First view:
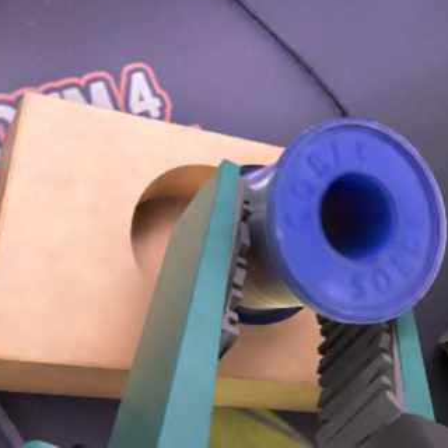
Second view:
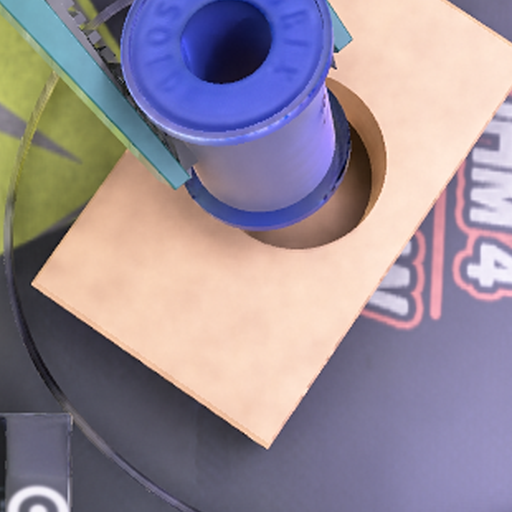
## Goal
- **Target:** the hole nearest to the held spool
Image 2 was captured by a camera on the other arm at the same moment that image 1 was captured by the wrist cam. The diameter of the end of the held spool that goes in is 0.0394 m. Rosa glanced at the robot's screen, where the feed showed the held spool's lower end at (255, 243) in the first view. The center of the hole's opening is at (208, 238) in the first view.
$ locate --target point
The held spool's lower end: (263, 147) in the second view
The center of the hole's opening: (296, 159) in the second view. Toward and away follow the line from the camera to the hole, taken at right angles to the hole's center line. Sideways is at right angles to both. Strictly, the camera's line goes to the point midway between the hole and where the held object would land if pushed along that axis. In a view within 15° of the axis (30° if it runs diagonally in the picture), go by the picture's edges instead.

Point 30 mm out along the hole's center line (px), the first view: (256, 193)
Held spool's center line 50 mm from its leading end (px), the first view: (354, 215)
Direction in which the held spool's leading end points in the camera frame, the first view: [-0.44, 0.33, 0.84]
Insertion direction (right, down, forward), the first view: [-0.47, 0.54, 0.70]
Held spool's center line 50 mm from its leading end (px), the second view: (229, 48)
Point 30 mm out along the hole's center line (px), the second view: (309, 130)
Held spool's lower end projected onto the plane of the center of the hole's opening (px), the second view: (258, 162)
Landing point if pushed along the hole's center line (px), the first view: (228, 266)
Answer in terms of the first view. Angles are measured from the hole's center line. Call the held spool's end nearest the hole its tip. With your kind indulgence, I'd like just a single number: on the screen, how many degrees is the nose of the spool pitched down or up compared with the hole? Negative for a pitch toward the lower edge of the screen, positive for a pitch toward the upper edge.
+9°
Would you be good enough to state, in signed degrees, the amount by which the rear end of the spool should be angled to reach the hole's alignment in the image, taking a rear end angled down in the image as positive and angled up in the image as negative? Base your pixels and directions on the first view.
-9°
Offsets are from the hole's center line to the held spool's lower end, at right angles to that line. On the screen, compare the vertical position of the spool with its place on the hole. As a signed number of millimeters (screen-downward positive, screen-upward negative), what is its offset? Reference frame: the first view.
+9 mm
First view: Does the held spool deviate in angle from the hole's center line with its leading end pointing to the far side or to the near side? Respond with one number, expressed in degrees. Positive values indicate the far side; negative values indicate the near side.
11
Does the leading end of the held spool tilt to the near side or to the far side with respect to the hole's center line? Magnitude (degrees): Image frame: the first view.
Far side, 11°
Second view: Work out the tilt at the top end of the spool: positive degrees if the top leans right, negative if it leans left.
-11°
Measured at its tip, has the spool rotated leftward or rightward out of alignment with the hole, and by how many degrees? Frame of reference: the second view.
Rightward, 11°
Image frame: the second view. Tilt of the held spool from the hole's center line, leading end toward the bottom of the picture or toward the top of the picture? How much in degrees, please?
Down, 9°
